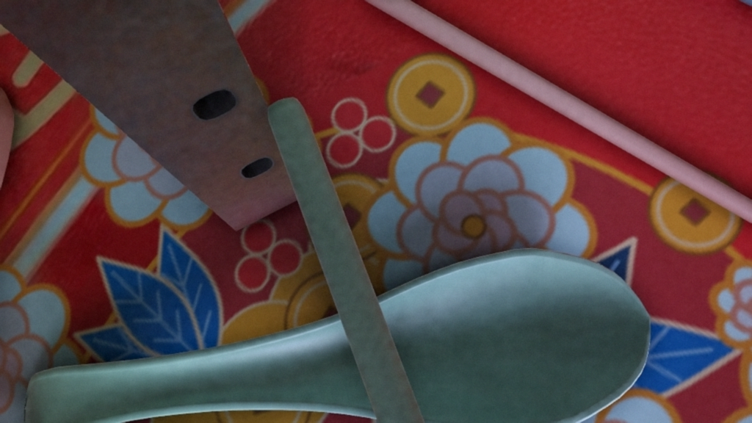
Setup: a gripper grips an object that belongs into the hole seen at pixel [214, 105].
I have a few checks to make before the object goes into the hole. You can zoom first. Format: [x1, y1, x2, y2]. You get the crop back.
[170, 40, 420, 290]
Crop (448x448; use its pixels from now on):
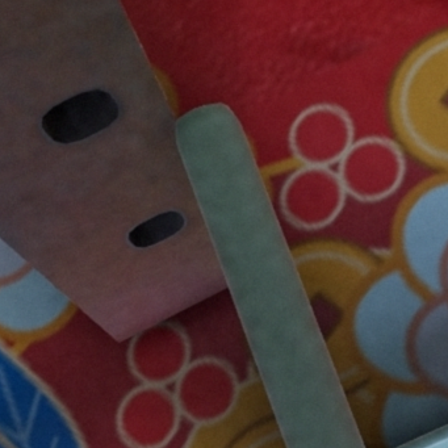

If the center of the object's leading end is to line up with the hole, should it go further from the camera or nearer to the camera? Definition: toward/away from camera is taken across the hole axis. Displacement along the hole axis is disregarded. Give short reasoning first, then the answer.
Leading end at (201, 113), hole at (81, 117)
Gap along the axis ≈ 3.9 mm
Pushed straight in, it lands at (183, 80)
Its miss has a component of 9.8 px further from the camera
Scale that way ≈ 6.29 px/mm
Offset = 9.8 / 6.29 = 1.6 mm
=> nearer
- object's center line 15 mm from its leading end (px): (256, 260)
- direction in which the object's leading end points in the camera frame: [-0.36, -0.90, 0.24]
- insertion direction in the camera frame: [-0.47, -0.84, 0.27]
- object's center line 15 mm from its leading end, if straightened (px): (275, 249)
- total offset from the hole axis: 9.8 mm
